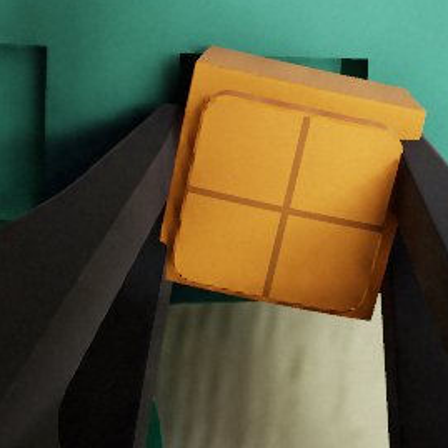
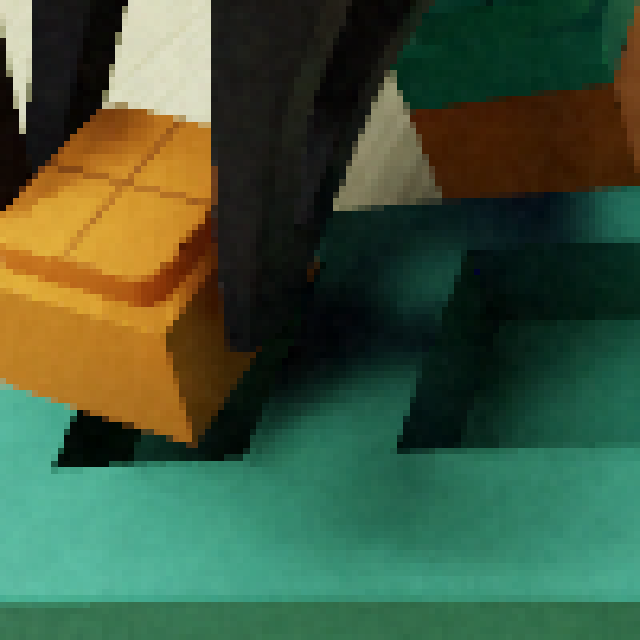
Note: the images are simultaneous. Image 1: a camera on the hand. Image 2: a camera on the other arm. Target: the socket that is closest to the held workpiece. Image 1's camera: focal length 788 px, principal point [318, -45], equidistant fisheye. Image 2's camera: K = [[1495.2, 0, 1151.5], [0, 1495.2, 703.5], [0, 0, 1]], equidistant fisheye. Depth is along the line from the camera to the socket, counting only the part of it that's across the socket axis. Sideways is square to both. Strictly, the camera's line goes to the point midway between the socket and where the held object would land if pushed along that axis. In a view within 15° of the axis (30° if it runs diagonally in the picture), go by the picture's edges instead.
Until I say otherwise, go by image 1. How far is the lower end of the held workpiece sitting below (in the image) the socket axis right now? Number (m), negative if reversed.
0.0002
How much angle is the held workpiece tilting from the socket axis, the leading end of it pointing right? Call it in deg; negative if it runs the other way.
16
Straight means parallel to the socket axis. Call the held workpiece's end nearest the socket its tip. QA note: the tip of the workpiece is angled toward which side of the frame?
Right
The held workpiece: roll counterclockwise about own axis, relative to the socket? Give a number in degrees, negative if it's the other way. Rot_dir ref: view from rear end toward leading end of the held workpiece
-10
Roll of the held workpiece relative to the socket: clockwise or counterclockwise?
clockwise
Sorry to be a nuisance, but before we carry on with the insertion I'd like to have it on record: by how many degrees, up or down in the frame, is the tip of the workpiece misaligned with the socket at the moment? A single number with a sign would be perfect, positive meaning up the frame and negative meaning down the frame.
+3°
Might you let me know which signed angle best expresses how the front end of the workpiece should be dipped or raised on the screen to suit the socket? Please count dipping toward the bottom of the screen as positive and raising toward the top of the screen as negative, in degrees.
+3°
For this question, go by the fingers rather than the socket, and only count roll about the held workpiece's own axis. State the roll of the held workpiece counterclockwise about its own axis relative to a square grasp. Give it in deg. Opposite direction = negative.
-10
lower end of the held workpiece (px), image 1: [286, 163]
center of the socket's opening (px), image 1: [272, 153]
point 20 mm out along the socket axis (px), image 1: [307, 179]
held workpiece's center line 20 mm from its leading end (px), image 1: [286, 201]
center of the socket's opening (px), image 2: [186, 362]
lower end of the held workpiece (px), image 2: [160, 324]
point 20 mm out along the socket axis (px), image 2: [119, 259]
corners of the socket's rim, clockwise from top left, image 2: [138, 281], [326, 261], [244, 458], [50, 469]
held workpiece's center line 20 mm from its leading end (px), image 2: [130, 208]
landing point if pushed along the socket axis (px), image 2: [184, 361]
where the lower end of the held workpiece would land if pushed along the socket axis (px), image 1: [274, 154]
